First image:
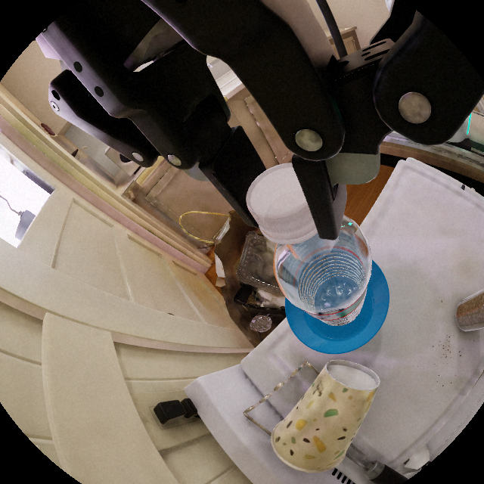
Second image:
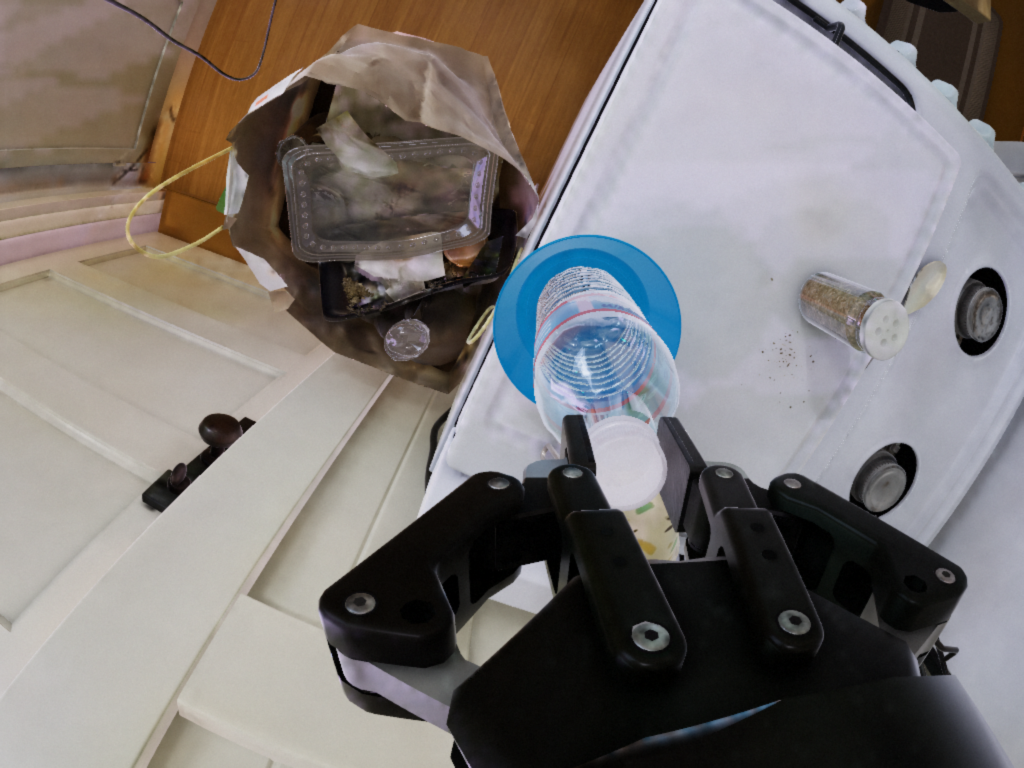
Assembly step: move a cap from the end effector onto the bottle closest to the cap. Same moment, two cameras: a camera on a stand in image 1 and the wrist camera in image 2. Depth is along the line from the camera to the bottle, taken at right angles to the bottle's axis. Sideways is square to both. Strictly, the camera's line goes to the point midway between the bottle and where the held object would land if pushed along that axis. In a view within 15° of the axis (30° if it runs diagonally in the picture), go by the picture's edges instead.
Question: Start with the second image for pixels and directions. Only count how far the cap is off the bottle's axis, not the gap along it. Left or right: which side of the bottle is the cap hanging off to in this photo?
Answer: left
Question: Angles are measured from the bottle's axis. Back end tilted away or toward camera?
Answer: toward
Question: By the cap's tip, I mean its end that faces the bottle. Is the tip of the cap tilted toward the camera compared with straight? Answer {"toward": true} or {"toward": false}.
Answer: {"toward": false}
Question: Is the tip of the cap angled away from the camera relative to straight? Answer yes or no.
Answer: yes
